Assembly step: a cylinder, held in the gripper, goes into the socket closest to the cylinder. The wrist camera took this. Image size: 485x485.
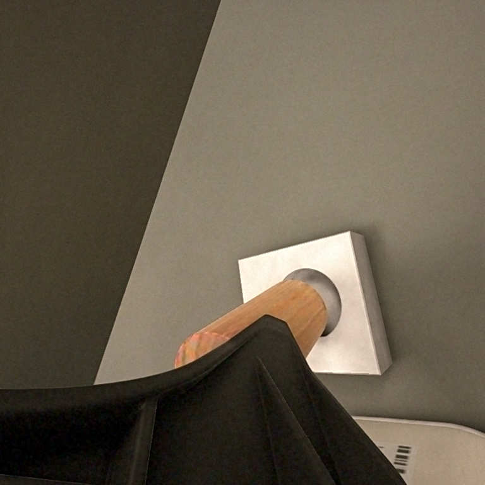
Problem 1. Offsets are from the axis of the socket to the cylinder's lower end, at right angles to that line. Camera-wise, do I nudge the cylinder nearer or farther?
nearer
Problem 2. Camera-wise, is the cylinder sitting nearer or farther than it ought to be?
farther
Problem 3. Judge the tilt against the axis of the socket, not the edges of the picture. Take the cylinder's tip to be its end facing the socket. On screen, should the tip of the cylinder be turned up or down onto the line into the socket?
down
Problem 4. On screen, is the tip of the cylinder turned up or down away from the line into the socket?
up
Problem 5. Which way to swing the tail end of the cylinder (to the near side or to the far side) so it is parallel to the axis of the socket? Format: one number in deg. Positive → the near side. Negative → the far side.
-6.3
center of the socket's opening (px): [306, 303]
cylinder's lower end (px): [294, 311]
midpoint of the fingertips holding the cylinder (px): [244, 350]
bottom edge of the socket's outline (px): [315, 340]
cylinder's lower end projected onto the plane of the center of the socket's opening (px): [300, 310]
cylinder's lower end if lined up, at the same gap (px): [300, 304]
